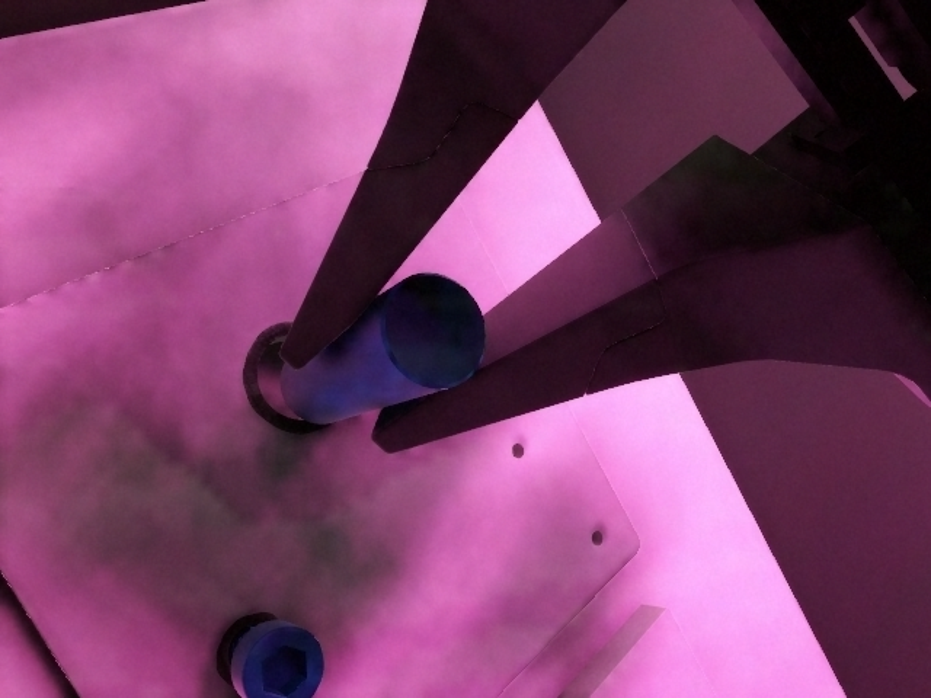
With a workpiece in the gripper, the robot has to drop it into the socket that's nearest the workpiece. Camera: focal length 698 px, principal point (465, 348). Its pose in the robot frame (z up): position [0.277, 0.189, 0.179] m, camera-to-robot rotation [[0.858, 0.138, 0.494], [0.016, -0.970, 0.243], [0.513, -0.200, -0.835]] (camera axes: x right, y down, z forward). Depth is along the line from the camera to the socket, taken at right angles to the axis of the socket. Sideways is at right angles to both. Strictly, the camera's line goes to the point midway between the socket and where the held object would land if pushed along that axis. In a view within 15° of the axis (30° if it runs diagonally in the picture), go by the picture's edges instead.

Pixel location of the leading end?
(320, 383)
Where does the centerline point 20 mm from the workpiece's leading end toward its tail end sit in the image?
(357, 365)
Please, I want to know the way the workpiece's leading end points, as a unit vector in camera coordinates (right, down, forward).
[-0.49, 0.19, 0.85]
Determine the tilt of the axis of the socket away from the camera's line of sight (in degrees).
20
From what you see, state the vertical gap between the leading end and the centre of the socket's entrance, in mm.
2
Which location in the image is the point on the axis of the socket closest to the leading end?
(304, 374)
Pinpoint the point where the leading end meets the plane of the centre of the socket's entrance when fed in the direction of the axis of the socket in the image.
(317, 384)
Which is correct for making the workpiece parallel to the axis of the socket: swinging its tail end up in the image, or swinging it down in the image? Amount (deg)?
0 deg
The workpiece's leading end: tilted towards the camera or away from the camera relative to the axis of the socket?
Away
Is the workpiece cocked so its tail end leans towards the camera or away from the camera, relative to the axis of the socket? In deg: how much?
2 deg towards
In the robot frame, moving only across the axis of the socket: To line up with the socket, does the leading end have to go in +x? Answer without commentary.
No
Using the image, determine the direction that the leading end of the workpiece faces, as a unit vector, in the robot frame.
[0.02, 0.02, -1.00]
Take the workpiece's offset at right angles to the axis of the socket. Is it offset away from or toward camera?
Away
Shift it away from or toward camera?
Toward
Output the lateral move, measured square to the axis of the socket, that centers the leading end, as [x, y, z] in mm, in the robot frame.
[-3.3, 1.4, 0.0]
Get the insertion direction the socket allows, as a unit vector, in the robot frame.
[0.00, 0.00, -1.00]
